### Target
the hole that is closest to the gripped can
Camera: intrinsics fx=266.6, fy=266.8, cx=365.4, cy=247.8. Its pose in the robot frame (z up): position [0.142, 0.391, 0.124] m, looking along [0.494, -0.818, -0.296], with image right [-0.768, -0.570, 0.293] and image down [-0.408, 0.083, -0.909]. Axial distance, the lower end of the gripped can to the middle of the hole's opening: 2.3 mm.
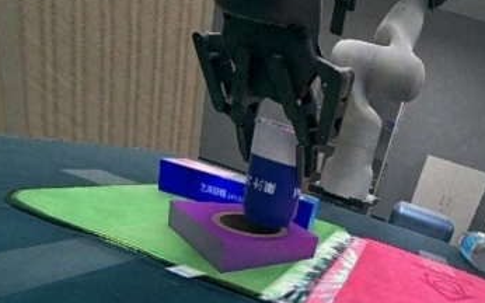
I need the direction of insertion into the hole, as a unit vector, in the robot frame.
[0.00, 0.00, -1.00]

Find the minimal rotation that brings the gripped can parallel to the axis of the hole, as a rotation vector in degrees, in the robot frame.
[0, 0, 0]

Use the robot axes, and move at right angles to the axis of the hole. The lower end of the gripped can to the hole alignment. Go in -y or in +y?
+y

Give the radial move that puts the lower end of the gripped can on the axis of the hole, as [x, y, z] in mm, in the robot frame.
[-6.2, 22.7, 0.0]

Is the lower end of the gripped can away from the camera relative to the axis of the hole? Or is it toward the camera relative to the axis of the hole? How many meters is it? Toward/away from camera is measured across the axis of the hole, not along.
Unclear from this view: probably between 0.0090 m away and 0.0280 m away. A closer look or another angle would help.

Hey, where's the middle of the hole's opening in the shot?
(251, 223)

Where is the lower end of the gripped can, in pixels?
(267, 219)

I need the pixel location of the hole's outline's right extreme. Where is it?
(281, 229)

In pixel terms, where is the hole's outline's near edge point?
(249, 233)

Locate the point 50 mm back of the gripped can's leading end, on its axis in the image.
(276, 175)

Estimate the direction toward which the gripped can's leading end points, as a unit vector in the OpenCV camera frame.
[-0.29, 0.91, 0.29]

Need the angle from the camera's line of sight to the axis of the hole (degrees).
72°

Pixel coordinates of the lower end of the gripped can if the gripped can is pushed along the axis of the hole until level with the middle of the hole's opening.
(267, 221)
